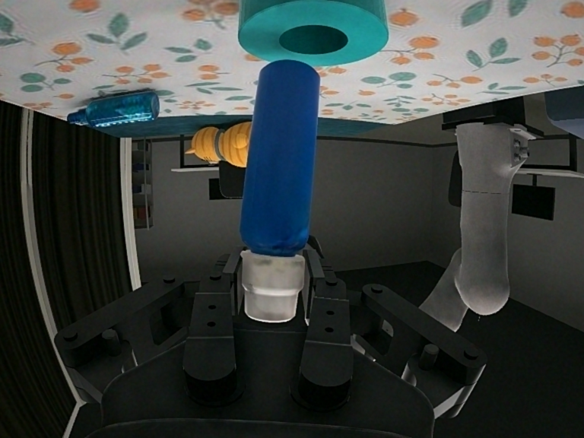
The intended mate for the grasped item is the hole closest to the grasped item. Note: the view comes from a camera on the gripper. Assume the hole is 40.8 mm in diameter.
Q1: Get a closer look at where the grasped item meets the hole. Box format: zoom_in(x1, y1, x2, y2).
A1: zoom_in(120, 0, 430, 310)
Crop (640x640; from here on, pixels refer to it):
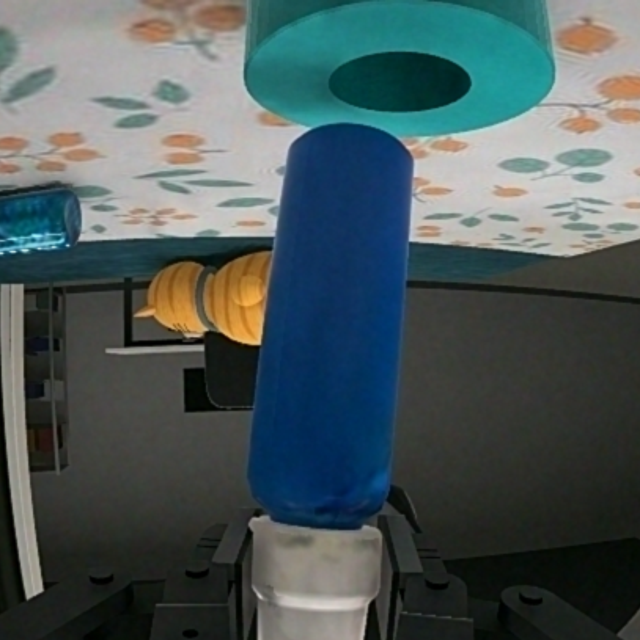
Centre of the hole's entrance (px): [399, 84]
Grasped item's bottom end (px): [351, 152]
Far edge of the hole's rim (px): [398, 112]
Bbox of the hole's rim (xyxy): [328, 51, 471, 112]
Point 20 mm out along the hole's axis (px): [401, 146]
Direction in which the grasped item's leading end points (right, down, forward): [0.09, -1.00, 0.03]
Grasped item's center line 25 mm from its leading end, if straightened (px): [352, 237]
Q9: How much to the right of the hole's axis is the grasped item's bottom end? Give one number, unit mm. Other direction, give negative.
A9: -13.9
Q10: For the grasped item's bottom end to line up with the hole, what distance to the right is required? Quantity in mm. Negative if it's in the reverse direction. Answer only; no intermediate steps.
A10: +13.9
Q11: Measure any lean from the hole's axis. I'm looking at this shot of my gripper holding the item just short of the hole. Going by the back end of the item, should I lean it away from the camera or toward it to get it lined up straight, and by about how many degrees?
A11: Away from the camera, 11°
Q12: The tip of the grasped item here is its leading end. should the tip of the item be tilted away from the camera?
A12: no
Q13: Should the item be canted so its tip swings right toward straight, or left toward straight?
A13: Left
